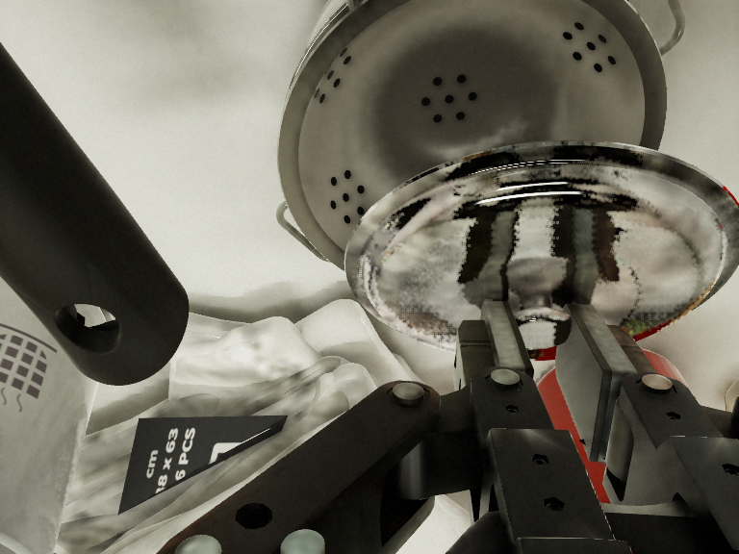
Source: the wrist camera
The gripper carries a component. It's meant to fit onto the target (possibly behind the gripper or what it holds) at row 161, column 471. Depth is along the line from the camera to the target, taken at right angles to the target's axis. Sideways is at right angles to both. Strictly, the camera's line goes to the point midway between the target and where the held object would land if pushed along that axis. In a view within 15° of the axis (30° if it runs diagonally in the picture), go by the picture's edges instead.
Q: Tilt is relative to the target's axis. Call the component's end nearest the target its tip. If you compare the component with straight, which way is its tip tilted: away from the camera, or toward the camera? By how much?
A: Toward the camera, 11 degrees

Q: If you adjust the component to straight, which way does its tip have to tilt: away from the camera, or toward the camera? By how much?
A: Away from the camera, 11 degrees

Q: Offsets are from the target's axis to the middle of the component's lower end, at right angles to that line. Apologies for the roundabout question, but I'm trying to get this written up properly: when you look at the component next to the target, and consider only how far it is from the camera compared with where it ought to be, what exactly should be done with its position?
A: Move it closer to the camera

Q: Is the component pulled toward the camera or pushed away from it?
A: pushed

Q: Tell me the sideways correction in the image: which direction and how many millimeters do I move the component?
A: Left, 4.5 mm

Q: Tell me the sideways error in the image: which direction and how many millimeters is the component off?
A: Right, 4.5 mm

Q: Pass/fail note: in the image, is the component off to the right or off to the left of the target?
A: Off to the right

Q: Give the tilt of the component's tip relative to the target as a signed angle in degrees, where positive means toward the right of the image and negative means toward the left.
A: +13°
